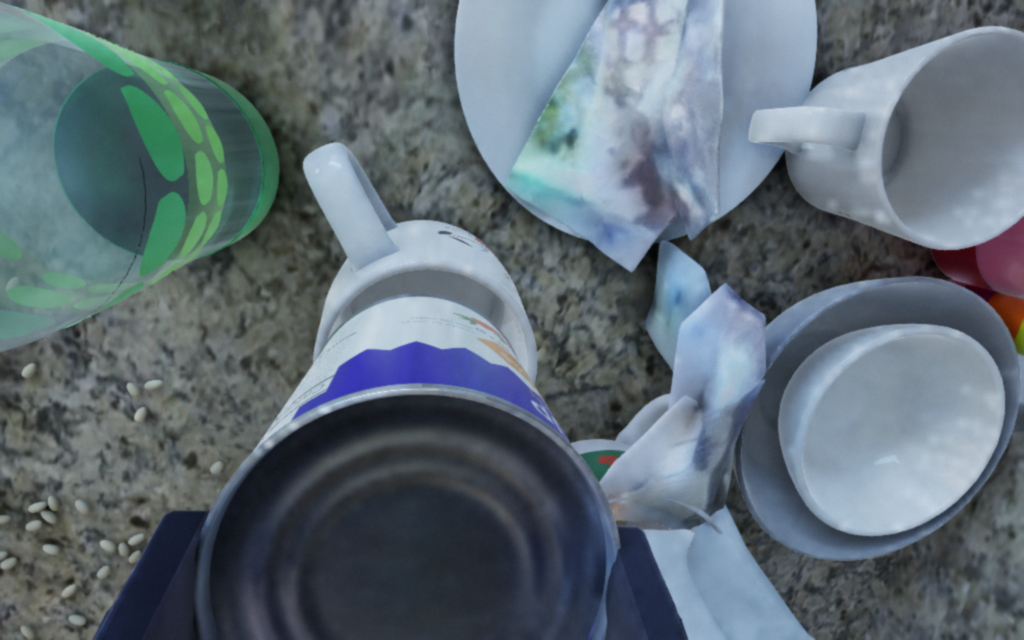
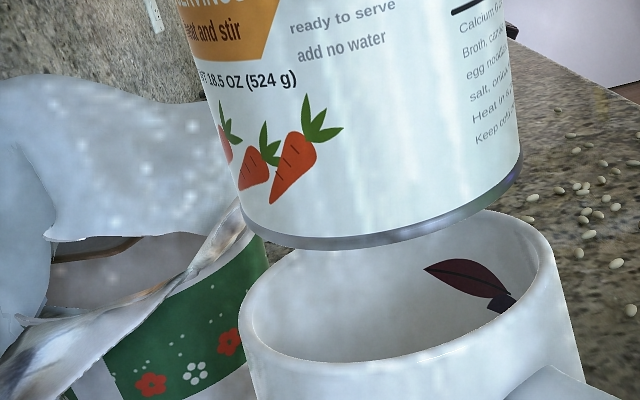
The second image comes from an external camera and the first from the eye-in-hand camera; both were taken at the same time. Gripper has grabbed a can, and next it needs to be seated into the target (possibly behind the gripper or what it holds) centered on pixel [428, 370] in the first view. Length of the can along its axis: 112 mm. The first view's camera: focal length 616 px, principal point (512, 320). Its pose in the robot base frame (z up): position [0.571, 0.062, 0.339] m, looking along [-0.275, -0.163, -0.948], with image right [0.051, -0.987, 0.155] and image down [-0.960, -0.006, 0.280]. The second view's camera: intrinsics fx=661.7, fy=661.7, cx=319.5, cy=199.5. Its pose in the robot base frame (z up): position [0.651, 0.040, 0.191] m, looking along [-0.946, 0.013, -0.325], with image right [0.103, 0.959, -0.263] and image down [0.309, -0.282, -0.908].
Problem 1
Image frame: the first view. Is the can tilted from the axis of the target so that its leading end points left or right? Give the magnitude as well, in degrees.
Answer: right, 1°

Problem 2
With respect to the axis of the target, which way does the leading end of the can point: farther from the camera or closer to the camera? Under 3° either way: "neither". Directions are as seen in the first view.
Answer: farther

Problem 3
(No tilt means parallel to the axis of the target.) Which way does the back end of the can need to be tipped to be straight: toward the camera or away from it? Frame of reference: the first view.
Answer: The back end needs to be tipped away from the camera.

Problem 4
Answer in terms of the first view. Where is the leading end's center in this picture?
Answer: (419, 398)

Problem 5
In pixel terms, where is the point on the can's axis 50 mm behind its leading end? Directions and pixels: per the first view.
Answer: (418, 454)

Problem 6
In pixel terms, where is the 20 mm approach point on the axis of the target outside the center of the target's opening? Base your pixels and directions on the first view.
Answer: (429, 389)

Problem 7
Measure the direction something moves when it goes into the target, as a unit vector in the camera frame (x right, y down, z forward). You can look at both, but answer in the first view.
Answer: [-0.16, -0.28, 0.95]

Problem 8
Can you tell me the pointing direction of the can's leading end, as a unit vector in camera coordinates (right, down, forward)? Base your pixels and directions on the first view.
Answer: [-0.14, -0.18, 0.97]

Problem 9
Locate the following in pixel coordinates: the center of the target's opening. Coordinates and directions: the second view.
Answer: (387, 272)

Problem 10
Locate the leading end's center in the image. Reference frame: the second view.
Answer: (377, 175)

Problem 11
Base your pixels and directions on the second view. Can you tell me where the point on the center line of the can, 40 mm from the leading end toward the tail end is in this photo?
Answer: (345, 28)

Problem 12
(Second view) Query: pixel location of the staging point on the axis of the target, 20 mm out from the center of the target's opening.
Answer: (371, 208)

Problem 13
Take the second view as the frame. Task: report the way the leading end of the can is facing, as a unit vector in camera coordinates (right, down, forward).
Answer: [0.23, 0.88, 0.42]

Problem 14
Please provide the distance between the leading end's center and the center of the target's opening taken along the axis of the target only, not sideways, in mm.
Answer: 28 mm

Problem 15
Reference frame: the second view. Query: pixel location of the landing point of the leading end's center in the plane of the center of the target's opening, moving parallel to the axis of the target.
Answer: (401, 268)

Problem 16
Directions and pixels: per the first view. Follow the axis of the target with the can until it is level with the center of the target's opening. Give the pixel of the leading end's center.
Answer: (418, 370)

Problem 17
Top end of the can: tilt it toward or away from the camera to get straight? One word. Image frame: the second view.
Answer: away

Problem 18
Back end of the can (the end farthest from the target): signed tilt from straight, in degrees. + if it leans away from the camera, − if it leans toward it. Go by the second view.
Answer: -6°
